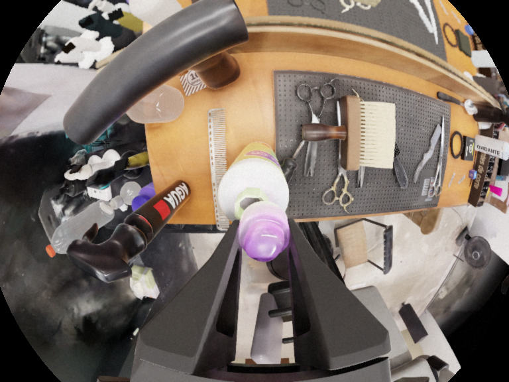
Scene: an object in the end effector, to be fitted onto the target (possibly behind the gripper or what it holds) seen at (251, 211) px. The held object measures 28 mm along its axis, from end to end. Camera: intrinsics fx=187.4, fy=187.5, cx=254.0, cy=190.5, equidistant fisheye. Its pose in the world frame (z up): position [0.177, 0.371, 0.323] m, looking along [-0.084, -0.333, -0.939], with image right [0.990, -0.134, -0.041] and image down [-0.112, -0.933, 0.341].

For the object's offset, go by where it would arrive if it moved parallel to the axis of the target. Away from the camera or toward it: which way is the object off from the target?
away
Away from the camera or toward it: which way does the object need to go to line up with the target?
toward
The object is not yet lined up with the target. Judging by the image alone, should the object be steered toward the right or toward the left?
Toward the left
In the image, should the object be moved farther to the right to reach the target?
No
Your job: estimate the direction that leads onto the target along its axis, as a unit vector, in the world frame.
[0.00, 0.00, -1.00]
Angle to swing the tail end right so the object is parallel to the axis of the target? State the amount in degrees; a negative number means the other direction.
1
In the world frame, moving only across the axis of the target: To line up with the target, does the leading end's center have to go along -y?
No
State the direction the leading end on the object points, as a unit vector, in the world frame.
[0.02, -0.01, -1.00]
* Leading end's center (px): (264, 221)
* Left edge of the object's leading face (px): (240, 220)
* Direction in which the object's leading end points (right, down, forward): [0.06, -0.33, 0.94]
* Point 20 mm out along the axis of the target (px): (249, 228)
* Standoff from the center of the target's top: 7 mm
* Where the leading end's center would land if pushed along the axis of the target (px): (264, 216)
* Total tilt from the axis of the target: 1°
